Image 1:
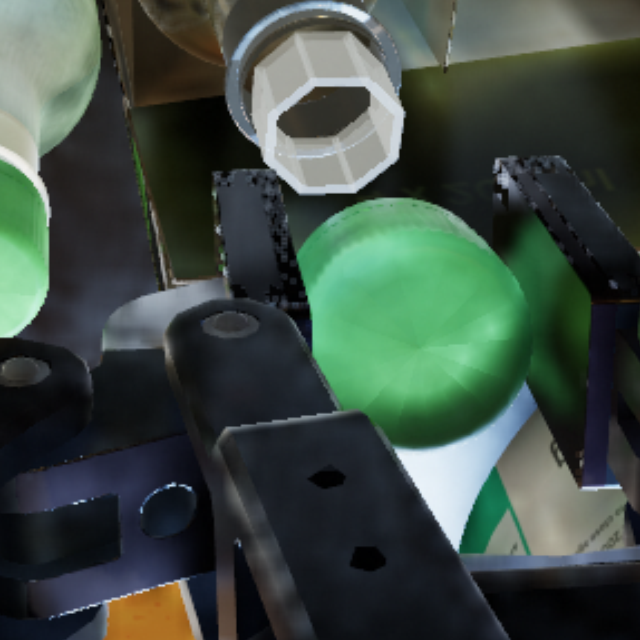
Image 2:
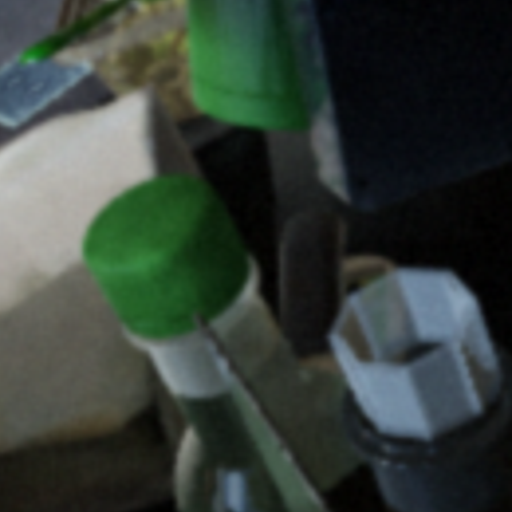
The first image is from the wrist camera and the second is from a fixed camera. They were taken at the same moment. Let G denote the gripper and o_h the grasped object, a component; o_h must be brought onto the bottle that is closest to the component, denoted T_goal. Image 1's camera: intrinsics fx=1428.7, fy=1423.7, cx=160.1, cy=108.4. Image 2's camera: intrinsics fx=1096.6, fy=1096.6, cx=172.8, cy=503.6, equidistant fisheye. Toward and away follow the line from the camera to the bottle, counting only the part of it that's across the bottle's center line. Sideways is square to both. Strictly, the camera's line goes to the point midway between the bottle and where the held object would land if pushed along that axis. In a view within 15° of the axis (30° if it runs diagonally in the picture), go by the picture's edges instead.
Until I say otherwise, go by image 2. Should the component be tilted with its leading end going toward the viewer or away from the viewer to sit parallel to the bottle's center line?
away

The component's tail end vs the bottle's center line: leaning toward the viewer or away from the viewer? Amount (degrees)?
away, 10 degrees

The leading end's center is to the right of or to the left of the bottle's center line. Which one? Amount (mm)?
left, 0.6 mm

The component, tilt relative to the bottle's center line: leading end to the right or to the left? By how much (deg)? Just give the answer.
left, 20 degrees

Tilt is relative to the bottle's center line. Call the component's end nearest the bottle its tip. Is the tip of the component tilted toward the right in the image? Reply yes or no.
no
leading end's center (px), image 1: [391, 303]
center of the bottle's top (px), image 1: [334, 137]
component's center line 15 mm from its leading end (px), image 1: [415, 342]
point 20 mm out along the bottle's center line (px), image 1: [365, 219]
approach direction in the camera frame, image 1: [-0.09, -0.51, 0.86]
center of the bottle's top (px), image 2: [401, 318]
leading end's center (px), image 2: [306, 93]
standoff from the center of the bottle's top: 36.5 mm
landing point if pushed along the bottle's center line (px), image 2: [397, 318]
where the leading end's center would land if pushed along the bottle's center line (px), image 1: [330, 140]
